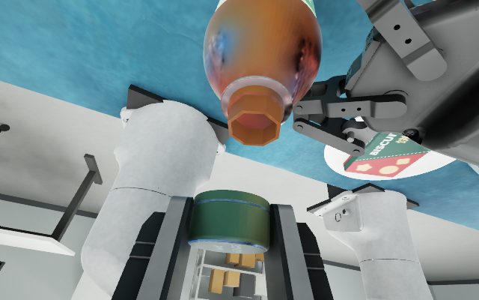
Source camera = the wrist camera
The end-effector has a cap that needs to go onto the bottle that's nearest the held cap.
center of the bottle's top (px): (253, 130)
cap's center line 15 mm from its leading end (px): (227, 246)
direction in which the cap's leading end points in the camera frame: [0.08, -0.85, 0.52]
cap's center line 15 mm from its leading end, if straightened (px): (226, 245)
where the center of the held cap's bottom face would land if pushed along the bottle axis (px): (239, 142)

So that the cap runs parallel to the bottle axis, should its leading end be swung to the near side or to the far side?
far side

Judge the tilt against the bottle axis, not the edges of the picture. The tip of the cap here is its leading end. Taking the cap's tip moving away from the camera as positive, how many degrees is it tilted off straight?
-4°

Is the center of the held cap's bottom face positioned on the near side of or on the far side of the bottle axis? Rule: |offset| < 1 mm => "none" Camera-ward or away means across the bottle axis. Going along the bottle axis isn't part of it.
far side

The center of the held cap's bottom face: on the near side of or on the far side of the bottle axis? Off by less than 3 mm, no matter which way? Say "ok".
far side
